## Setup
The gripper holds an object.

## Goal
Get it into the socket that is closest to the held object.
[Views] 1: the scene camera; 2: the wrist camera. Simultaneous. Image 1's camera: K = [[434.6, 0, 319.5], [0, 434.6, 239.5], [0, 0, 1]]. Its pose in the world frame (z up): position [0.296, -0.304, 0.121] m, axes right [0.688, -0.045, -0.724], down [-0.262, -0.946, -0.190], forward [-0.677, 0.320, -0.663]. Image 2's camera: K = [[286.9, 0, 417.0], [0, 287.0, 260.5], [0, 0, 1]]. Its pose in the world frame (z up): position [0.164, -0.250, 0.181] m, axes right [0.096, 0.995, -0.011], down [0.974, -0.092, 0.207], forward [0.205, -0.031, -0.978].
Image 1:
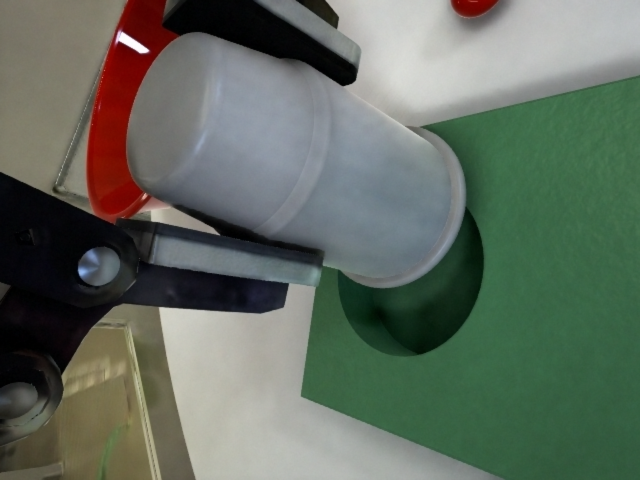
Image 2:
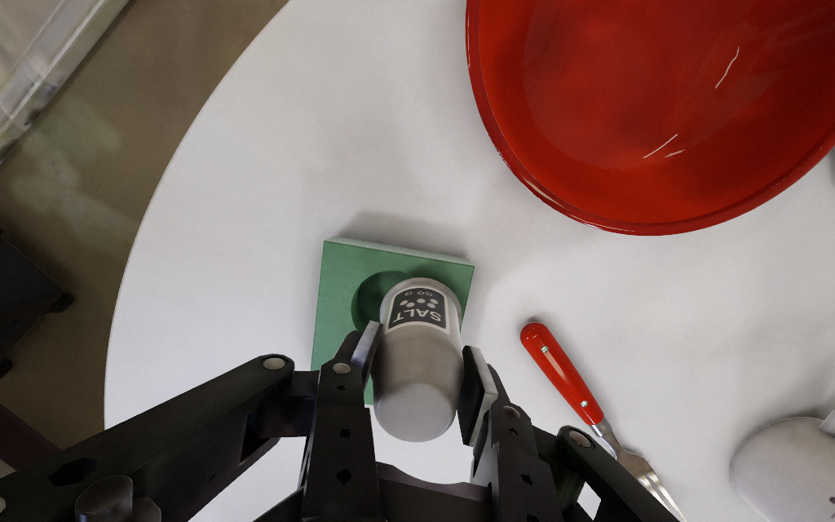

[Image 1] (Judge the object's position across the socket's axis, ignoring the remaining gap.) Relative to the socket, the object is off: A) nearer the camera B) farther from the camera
B
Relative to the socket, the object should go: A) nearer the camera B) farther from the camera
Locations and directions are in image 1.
A
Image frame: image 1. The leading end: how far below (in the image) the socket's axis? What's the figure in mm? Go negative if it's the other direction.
-15.1
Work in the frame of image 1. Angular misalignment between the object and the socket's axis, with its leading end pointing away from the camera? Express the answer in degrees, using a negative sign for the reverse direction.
+5.5
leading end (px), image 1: (390, 207)
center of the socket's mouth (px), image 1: (400, 266)
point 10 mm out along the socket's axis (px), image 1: (378, 260)
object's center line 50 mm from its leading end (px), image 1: (257, 150)
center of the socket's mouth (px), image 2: (392, 311)
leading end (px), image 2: (420, 314)
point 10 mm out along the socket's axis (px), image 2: (391, 317)
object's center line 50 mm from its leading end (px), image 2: (417, 372)
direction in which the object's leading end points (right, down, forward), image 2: [0.04, -0.30, 0.95]
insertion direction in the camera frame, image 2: [0.01, -0.21, 0.98]
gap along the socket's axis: 4.4 mm
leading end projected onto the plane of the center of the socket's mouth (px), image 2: (420, 311)
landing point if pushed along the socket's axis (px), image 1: (399, 211)
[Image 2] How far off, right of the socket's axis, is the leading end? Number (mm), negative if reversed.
+16.4
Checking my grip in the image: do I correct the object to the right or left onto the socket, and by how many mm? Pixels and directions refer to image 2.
Left, 16.4 mm
